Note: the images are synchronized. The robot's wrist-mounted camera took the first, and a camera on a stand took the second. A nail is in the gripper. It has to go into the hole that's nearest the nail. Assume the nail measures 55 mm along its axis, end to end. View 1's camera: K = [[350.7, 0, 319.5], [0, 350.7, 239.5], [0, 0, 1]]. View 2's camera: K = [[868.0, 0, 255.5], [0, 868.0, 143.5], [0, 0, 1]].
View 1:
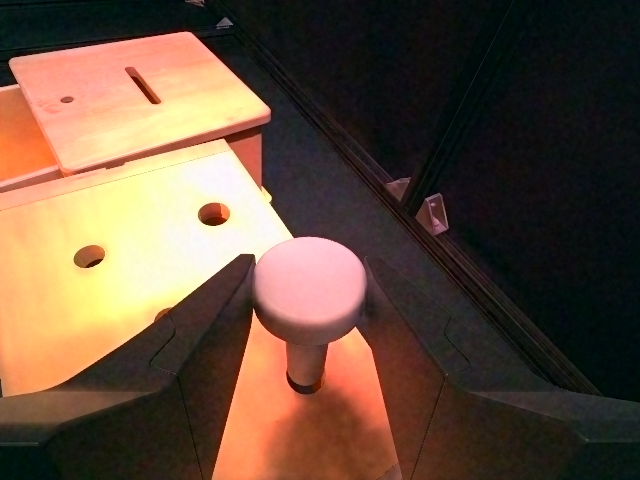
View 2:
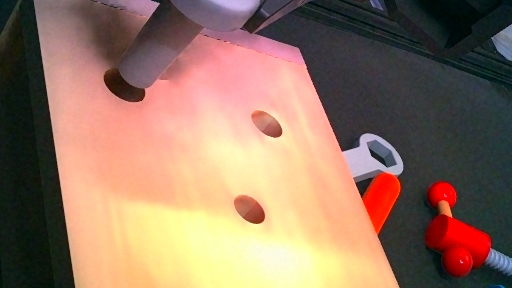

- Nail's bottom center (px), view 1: [305, 368]
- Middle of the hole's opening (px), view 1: [305, 373]
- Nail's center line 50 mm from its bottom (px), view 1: [309, 285]
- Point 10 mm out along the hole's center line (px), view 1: [308, 365]
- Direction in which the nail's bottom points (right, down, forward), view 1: [-0.05, 0.73, 0.69]
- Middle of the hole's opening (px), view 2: [124, 85]
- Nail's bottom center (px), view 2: [136, 71]
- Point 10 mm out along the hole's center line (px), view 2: [137, 64]
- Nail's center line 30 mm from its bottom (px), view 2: [179, 18]
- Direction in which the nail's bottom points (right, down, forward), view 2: [-0.55, 0.51, 0.66]
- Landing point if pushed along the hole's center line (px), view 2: [126, 86]
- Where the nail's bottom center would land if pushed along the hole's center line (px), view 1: [303, 373]

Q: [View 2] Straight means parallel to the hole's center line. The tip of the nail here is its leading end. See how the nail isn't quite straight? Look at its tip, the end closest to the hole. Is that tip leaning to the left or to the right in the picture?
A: Left

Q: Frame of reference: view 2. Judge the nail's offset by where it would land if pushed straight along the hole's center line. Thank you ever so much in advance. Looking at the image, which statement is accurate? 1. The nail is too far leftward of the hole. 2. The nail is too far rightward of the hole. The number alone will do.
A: 2

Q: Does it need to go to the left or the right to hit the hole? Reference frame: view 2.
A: left

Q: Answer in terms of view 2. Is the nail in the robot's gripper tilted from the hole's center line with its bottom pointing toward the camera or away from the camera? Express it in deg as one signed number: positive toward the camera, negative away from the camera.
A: -9

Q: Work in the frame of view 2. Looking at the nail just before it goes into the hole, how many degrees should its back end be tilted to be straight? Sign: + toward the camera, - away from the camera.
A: -9°

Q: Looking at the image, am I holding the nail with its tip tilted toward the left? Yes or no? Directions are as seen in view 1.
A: No

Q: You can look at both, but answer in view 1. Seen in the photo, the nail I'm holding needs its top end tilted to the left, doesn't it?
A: No
